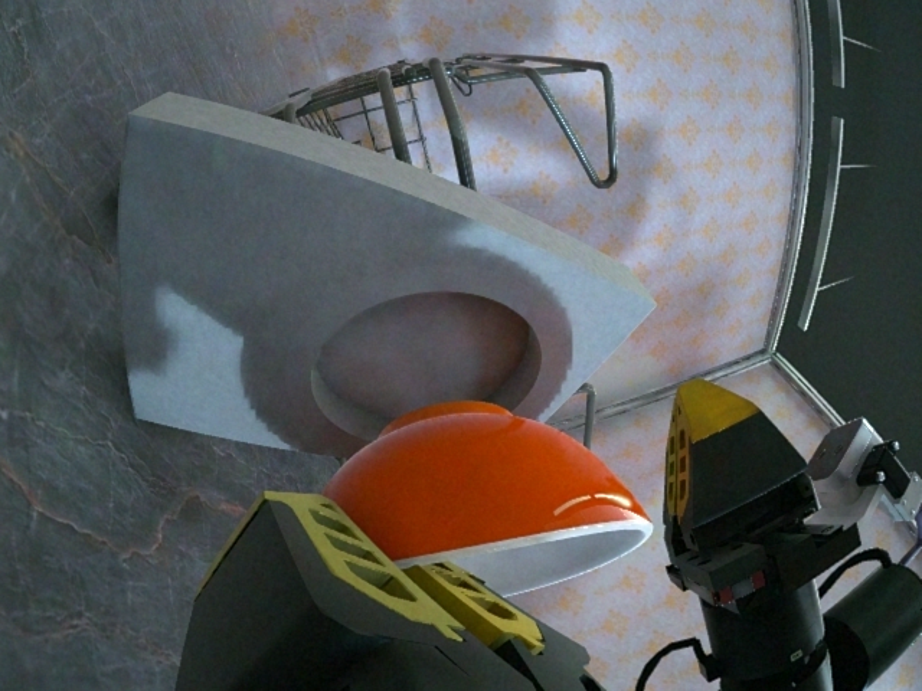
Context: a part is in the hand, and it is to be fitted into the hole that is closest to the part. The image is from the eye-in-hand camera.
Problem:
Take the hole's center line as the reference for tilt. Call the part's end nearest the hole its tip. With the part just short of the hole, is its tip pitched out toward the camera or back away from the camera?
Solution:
Out toward the camera

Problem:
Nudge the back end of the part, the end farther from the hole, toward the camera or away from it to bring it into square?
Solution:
Toward the camera

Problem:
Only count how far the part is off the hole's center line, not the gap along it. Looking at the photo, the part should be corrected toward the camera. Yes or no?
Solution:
Yes
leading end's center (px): [447, 439]
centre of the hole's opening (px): [429, 384]
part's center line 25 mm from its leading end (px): [458, 499]
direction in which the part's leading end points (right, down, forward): [-0.17, -0.74, 0.65]
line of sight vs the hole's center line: 51°
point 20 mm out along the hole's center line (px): [437, 430]
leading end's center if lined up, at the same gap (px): [434, 413]
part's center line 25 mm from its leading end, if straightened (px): [459, 498]
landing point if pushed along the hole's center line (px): [441, 411]
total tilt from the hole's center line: 3°
